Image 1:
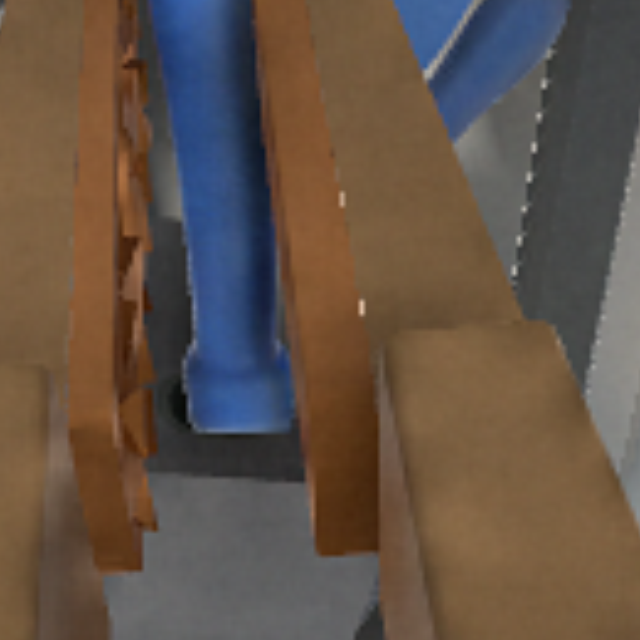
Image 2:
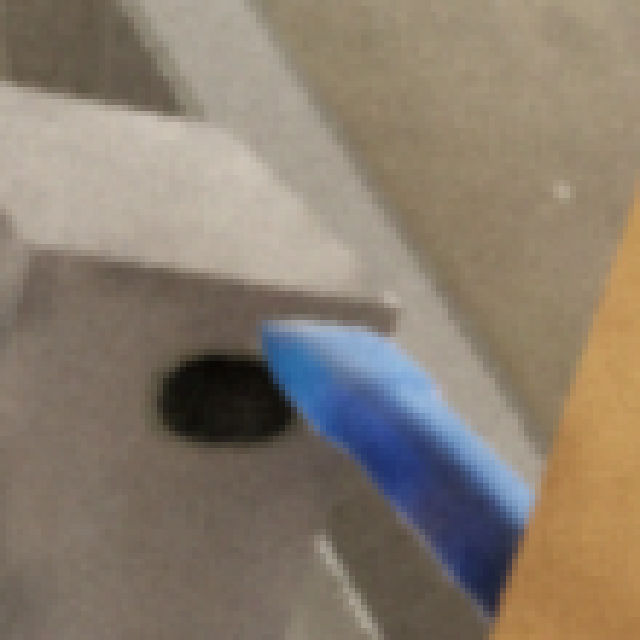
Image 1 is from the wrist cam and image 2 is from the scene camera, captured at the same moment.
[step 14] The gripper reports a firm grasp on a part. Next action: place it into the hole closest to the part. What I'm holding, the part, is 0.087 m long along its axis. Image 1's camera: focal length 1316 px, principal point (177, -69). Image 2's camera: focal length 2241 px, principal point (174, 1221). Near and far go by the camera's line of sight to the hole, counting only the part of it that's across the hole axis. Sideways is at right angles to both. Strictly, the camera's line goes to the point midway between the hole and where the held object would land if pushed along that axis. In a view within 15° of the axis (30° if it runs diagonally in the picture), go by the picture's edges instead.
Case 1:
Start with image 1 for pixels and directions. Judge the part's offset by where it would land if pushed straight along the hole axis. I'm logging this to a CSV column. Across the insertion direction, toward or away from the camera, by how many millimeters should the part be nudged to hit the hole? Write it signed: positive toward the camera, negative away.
-7.2
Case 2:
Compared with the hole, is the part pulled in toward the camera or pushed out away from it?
Pulled in
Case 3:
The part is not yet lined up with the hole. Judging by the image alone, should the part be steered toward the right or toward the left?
Toward the left
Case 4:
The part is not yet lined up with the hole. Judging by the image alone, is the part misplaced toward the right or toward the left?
Toward the right
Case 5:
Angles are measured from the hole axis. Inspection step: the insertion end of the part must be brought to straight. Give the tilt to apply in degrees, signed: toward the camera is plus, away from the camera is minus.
-3.2°
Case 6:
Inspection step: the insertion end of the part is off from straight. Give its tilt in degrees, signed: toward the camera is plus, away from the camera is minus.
3.2°
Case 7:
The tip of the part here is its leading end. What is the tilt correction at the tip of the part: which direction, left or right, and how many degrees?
Left, 12.8°
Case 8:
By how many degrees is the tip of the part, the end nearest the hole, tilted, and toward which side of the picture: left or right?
12.8° to the right
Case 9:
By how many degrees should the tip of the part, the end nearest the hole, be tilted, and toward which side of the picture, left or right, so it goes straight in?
12.8° to the left
